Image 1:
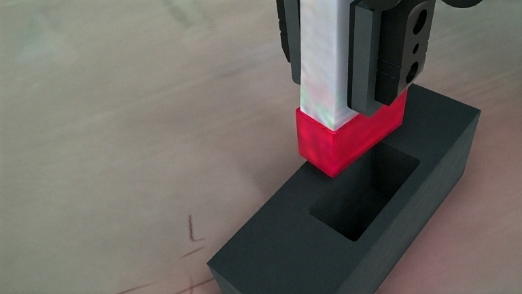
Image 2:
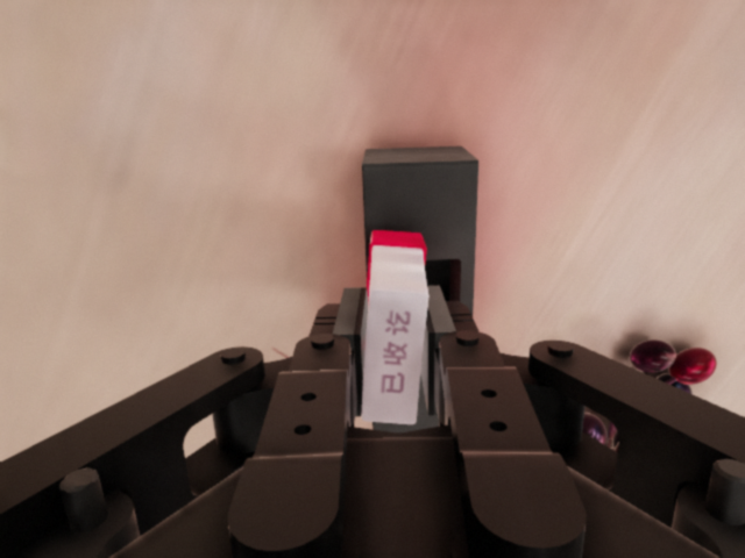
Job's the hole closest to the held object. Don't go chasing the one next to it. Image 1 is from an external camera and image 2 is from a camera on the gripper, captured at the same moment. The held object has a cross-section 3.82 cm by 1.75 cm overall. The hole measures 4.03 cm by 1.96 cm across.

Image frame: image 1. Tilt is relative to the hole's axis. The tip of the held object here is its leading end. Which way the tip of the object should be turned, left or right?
It should be turned to the right.

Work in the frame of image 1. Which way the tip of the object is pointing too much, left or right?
It points too much to the left.

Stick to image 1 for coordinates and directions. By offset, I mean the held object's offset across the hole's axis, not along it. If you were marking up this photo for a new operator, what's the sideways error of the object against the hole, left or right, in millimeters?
Left, 4.8 mm

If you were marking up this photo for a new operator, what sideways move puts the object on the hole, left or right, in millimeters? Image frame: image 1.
Right, 4.8 mm

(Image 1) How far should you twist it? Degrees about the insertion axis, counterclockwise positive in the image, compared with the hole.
+6

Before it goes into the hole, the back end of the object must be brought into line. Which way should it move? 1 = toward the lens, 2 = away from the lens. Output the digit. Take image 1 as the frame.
1

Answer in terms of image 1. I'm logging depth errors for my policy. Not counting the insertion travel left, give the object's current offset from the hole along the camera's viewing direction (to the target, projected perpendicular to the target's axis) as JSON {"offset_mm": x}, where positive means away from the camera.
{"offset_mm": 18.7}
